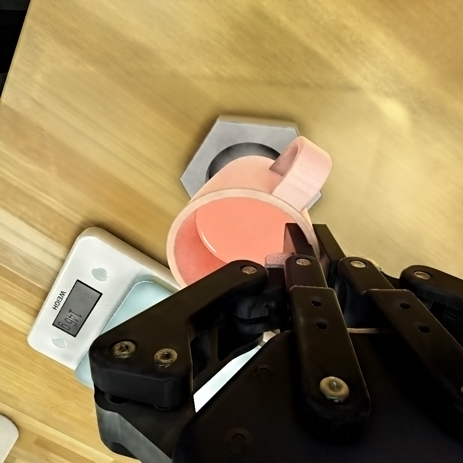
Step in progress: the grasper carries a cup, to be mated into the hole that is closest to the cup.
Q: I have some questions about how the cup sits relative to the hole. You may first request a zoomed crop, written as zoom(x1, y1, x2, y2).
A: zoom(160, 100, 380, 320)
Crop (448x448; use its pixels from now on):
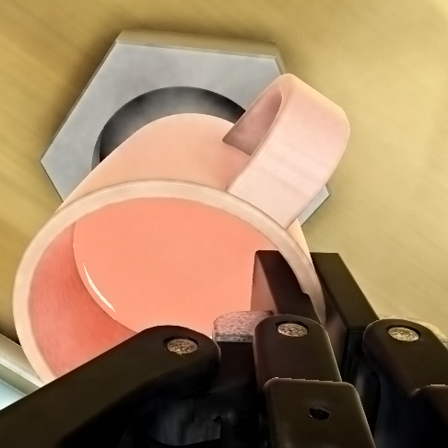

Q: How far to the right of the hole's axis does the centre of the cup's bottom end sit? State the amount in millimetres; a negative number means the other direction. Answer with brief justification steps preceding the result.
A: Leading end at (192, 193), hole at (182, 177)
Gap along the axis ≈ 14.8 mm
Pushed straight in, it lands at (196, 173)
Its miss has a component of 13.2 px right
Scale that way ≈ 3.38 px/mm
Offset = 13.2 / 3.38 = 3.9 mm
=> 3.9

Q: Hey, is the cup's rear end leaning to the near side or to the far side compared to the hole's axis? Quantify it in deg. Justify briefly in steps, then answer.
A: If it were straight, the cup would be seen about 25° from end-on
It's seen about 24° from end-on
Its rear end leans 25 - 24 = 1° to the near side, so its leading end points to the far side
=> Near side, 1°

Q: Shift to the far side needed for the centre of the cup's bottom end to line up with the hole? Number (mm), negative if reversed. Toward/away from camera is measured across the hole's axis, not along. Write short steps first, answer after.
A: Leading end at (192, 193), hole at (182, 177)
Gap along the axis ≈ 14.8 mm
Pushed straight in, it lands at (196, 173)
Its miss has a component of 7.6 px to the near side
Scale that way ≈ 3.12 px/mm
Offset = 7.6 / 3.12 = 2.4 mm
=> 2.4

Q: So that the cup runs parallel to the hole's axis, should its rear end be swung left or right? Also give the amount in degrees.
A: 0°

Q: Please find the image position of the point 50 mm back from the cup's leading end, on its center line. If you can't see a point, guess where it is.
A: (173, 285)

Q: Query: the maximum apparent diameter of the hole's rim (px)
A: 185 px

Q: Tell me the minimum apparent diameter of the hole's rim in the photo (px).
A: 170 px

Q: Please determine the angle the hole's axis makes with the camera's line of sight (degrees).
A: 24°

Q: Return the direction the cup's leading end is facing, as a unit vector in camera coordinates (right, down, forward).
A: [0.14, -0.49, 0.86]

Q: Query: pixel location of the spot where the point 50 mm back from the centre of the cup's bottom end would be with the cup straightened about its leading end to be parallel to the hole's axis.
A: (172, 286)
